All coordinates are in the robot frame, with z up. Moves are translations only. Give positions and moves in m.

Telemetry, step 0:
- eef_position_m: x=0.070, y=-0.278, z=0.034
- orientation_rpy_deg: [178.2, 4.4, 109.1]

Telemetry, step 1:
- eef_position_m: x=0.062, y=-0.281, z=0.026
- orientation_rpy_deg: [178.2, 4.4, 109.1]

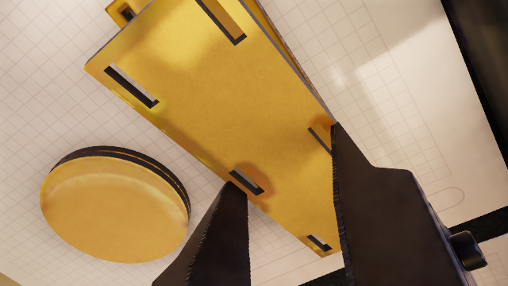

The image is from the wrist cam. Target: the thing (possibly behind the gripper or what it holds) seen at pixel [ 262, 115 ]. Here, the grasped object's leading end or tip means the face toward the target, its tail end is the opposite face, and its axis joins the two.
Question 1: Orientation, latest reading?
[178.2, 4.4, 109.1]
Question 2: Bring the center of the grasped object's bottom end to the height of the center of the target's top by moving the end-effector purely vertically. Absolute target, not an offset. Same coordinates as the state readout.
x=0.062, y=-0.281, z=0.010
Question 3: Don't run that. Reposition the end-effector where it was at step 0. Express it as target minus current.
x=0.008, y=0.003, z=0.008
